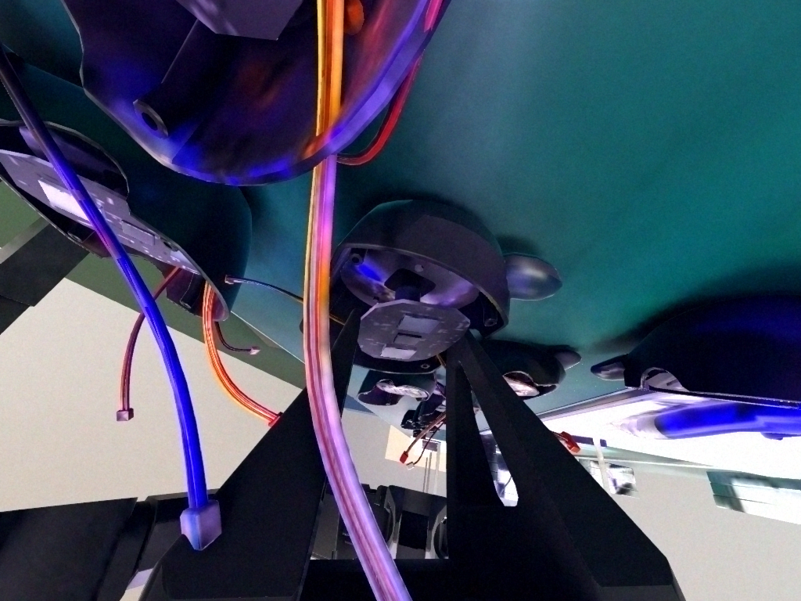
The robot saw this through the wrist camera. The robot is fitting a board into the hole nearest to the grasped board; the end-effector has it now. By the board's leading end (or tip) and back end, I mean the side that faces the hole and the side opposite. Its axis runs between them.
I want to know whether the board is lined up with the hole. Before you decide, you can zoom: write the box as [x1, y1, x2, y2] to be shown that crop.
[330, 230, 460, 360]
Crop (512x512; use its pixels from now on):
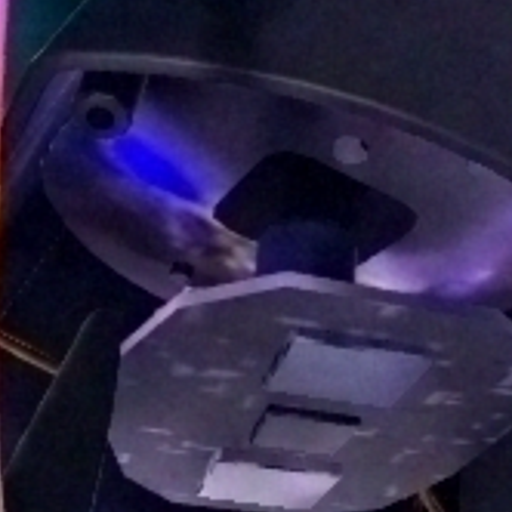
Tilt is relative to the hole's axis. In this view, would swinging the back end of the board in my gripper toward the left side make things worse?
No
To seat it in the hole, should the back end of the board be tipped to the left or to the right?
left
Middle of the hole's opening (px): (312, 217)
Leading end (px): (306, 238)
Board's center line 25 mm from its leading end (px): (297, 434)
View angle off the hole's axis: 57°
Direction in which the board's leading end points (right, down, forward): [0.06, -0.87, 0.49]
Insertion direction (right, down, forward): [0.18, -0.86, 0.48]
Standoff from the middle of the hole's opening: 3.2 mm
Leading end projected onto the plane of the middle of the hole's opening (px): (311, 216)
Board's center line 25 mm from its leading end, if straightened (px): (268, 431)
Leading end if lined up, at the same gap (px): (308, 239)
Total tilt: 7°
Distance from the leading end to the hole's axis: 0.2 mm
